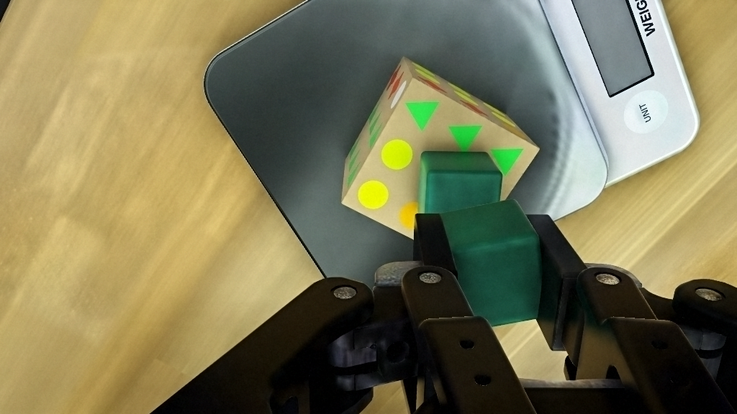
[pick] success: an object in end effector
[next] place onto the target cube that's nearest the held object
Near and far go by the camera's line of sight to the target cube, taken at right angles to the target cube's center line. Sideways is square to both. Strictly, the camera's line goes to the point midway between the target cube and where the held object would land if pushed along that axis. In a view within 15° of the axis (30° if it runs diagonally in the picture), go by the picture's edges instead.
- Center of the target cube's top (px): (462, 207)
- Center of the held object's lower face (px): (478, 243)
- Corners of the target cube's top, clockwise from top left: (428, 172), (503, 173), (496, 241), (423, 240)
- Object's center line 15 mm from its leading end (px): (487, 267)
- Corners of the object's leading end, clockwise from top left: (428, 213), (515, 195), (526, 271), (443, 287)
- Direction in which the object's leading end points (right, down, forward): [0.01, -0.39, 0.92]
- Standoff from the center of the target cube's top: 2.7 cm
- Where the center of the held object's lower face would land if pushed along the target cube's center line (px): (464, 208)
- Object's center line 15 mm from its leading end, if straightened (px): (488, 267)
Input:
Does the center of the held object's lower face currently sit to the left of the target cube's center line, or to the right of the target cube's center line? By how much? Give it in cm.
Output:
0.0 cm
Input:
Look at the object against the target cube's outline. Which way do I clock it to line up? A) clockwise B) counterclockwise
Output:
A
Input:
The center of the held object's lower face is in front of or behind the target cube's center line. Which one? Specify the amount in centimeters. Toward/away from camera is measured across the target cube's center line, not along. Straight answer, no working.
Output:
0.1 cm behind
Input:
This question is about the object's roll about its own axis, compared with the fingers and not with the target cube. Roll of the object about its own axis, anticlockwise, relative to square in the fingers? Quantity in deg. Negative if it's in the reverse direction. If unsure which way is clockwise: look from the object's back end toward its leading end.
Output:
13
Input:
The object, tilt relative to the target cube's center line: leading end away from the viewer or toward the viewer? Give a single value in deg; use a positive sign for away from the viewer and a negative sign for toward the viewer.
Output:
0
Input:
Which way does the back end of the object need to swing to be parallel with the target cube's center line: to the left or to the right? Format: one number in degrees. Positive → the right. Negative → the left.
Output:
1
